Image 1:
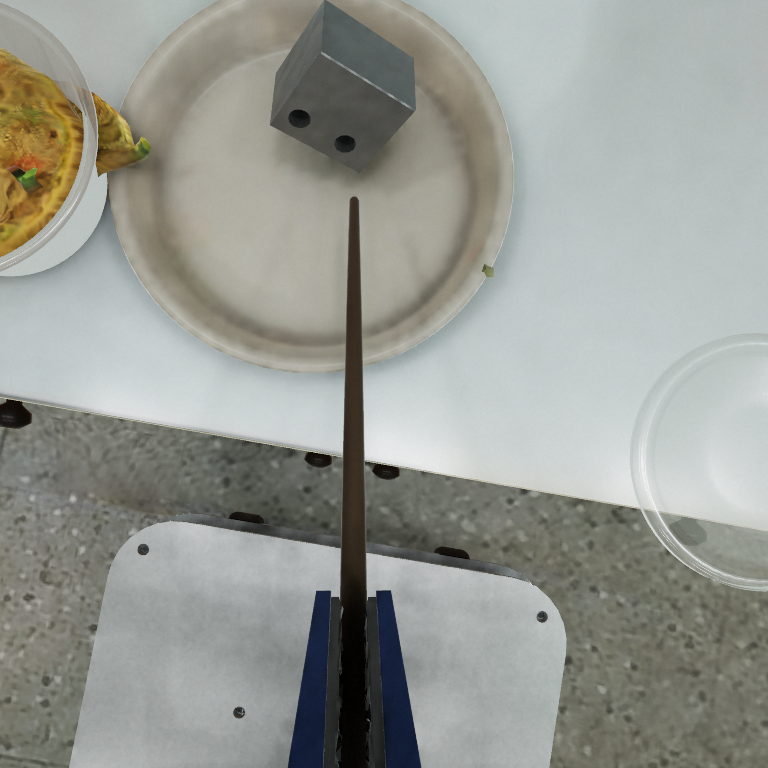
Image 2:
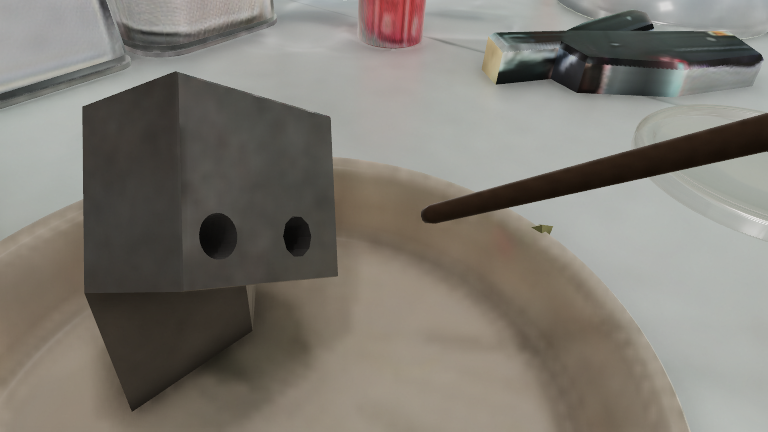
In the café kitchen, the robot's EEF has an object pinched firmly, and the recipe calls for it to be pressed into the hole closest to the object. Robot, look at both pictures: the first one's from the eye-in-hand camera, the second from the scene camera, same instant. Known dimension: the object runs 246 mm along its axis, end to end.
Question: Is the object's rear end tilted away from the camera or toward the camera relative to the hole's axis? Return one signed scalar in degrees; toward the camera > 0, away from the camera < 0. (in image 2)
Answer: 3
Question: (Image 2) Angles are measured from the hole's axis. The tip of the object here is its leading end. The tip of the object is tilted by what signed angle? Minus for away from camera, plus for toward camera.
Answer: -3°
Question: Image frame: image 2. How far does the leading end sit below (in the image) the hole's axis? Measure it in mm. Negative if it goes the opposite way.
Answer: -1.9
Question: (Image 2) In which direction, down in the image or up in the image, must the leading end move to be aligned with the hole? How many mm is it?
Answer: down, 1.9 mm
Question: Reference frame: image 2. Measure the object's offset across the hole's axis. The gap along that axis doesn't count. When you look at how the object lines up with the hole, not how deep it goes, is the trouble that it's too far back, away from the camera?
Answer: Yes
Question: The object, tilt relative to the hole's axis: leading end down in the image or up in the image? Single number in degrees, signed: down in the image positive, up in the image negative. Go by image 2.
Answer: 7
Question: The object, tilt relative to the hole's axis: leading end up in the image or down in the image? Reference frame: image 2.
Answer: down
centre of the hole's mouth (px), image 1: [345, 144]
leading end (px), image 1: [354, 198]
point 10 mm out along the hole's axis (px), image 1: [344, 159]
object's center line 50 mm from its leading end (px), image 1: [354, 282]
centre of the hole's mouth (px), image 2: [297, 236]
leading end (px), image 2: [425, 216]
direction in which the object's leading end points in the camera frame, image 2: [-0.78, 0.20, 0.59]
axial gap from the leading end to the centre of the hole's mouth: 32.5 mm
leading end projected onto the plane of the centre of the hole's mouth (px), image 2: [308, 227]
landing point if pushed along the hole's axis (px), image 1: [355, 145]
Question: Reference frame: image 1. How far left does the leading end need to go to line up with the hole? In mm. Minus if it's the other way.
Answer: 4.7
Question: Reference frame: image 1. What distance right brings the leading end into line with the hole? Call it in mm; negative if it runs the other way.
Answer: -4.7
